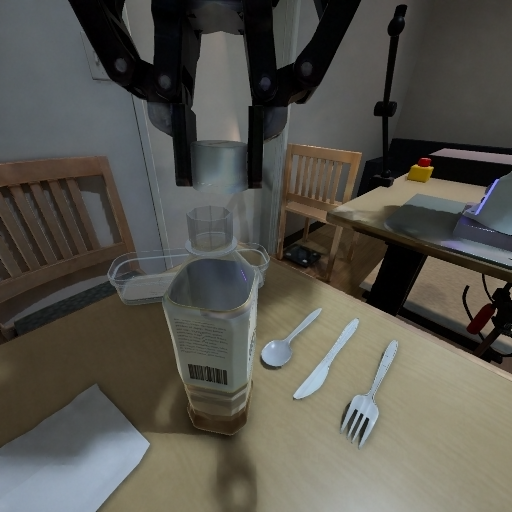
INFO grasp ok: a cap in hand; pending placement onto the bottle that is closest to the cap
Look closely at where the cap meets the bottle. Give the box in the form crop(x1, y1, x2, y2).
crop(150, 140, 260, 250)
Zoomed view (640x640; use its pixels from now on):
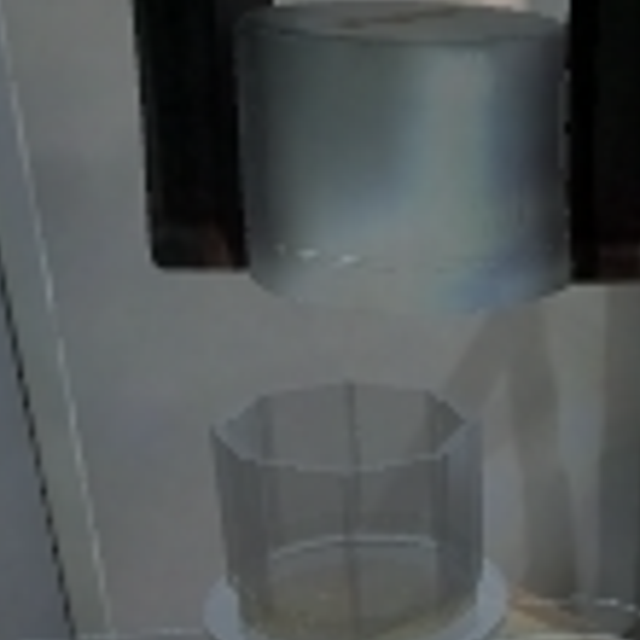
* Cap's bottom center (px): (418, 264)
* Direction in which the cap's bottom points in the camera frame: [-0.04, 0.85, 0.53]
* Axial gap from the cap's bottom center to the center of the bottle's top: 15.0 mm
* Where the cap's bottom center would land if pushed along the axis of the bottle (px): (423, 411)

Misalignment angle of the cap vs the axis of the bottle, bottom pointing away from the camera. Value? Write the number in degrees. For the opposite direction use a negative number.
1

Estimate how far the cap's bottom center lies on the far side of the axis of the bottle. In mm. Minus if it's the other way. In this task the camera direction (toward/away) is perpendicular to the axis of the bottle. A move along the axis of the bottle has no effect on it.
2.2
